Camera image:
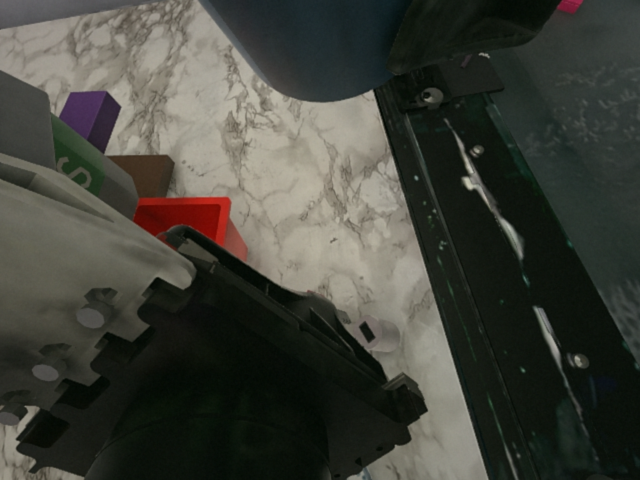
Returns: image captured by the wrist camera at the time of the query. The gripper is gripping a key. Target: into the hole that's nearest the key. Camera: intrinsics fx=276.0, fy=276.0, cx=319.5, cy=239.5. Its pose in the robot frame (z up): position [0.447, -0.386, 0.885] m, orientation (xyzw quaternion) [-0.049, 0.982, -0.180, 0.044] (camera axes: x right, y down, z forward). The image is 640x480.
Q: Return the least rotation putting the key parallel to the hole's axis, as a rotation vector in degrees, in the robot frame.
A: [0, 1, 0]
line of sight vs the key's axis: 32°
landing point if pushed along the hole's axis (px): (370, 324)
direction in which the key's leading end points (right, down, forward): [0.59, 0.35, 0.73]
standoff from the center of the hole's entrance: 33 mm
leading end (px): (349, 318)
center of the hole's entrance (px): (366, 331)
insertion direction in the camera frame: [0.61, 0.34, 0.72]
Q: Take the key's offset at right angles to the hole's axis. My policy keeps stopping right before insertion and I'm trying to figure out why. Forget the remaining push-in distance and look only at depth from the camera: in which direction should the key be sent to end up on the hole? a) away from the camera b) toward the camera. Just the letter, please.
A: a
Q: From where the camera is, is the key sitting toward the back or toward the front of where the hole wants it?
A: front
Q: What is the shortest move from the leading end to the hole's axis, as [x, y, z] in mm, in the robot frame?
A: [2.4, 6.6, -1.6]
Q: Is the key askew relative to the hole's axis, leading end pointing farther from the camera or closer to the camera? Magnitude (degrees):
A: farther, 1°
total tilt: 1°
